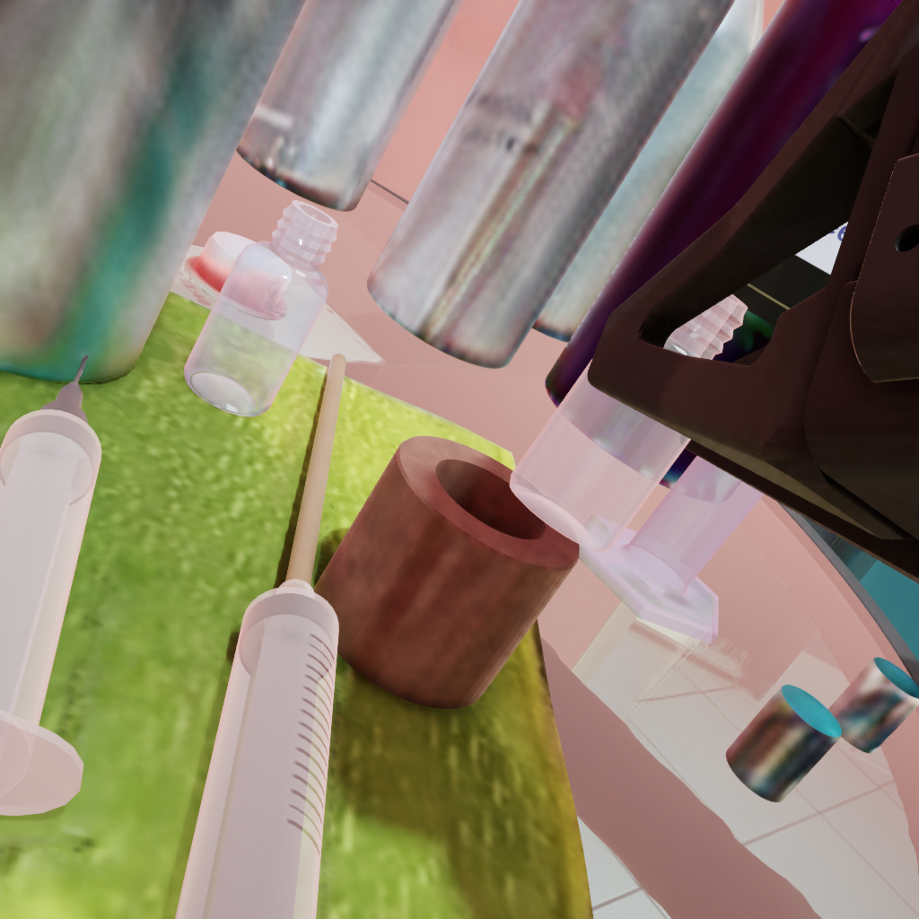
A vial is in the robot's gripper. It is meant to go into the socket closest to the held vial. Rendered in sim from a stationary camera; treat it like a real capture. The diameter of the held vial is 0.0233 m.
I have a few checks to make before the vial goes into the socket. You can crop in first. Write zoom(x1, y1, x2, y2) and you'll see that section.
zoom(330, 310, 770, 750)
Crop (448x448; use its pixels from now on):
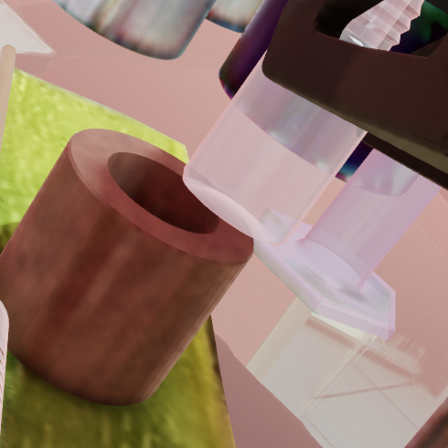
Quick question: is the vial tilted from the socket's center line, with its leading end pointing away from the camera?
no
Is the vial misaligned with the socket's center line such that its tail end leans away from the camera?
yes
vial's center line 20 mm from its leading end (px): (291, 125)
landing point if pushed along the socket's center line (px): (218, 227)
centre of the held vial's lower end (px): (228, 213)
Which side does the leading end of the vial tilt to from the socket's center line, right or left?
left
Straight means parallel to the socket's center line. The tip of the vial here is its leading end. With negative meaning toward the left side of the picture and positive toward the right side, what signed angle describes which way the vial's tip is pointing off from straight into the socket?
-2°
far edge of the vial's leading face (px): (232, 203)
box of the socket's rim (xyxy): [107, 152, 219, 234]
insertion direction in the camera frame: [-0.50, 0.79, 0.36]
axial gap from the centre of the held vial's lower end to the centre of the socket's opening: 3.5 mm
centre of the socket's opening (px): (163, 191)
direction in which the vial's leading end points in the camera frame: [-0.56, 0.81, 0.18]
